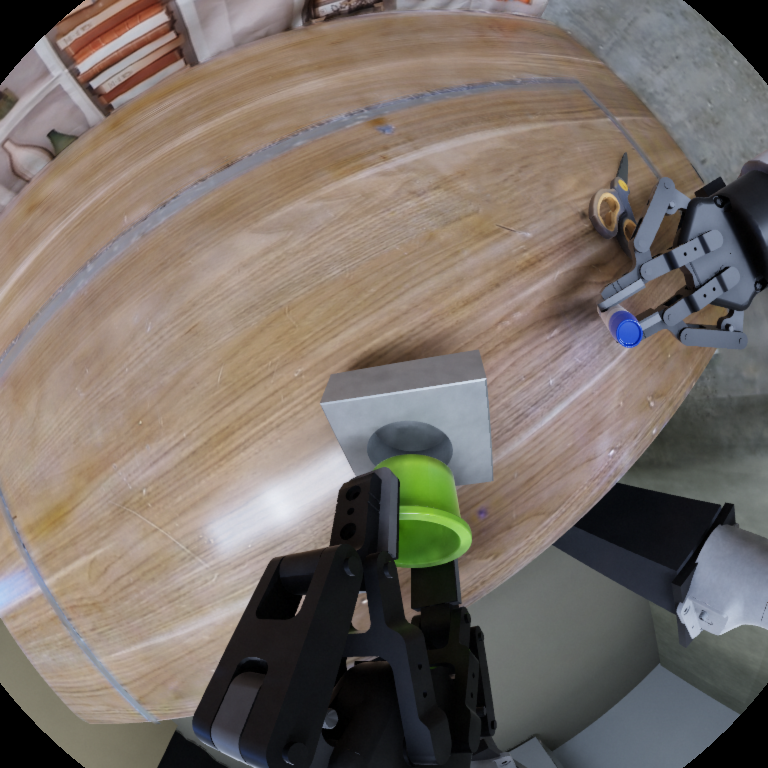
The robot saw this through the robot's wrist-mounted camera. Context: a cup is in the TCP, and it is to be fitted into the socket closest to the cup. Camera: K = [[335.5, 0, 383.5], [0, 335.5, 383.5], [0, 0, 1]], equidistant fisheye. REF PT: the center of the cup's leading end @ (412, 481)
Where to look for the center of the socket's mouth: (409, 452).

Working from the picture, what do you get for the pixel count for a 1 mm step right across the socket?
2.0

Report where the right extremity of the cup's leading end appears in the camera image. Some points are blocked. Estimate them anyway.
(453, 481)

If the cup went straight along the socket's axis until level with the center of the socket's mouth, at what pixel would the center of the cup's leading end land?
(413, 456)

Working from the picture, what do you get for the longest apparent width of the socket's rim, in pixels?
86 px

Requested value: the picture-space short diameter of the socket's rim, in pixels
58 px

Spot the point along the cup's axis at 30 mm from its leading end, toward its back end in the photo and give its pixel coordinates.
(410, 535)

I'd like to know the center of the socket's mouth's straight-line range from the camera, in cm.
17.2 cm

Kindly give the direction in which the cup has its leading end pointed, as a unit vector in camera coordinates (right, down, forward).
[0.08, -0.58, 0.81]

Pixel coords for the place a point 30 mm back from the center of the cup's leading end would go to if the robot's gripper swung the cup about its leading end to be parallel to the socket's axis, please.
(409, 535)

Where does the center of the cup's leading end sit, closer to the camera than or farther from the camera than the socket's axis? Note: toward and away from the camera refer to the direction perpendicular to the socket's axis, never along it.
Farther

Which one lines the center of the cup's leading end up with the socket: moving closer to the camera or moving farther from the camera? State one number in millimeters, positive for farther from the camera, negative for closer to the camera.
-3

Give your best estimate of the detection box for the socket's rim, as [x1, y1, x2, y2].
[366, 421, 452, 478]

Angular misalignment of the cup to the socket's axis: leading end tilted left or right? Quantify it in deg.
Left, 1°
